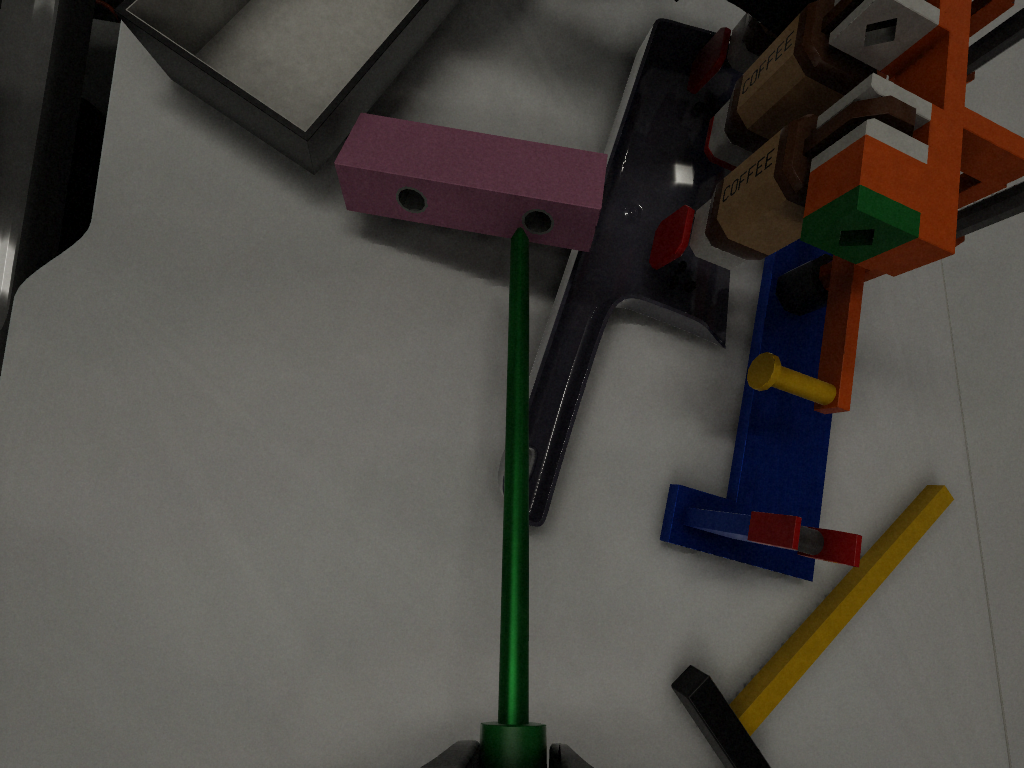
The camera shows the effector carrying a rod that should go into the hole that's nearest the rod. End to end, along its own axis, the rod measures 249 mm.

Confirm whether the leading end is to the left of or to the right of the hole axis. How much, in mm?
left, 8 mm

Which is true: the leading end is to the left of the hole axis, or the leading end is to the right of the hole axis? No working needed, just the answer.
left

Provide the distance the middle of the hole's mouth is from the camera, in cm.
27.0 cm

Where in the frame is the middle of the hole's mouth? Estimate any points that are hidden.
x=537, y=222

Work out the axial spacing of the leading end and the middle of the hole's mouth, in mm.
7 mm

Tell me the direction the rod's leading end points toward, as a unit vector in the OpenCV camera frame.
[0.02, -0.86, 0.50]

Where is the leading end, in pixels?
x=519, y=229

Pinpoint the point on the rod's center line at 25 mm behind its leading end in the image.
x=519, y=267

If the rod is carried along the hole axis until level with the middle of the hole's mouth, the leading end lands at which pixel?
x=522, y=220

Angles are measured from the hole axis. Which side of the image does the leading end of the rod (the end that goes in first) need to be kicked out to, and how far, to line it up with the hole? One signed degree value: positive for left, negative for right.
-9°

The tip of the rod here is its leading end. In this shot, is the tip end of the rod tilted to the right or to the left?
It's tilted to the left.
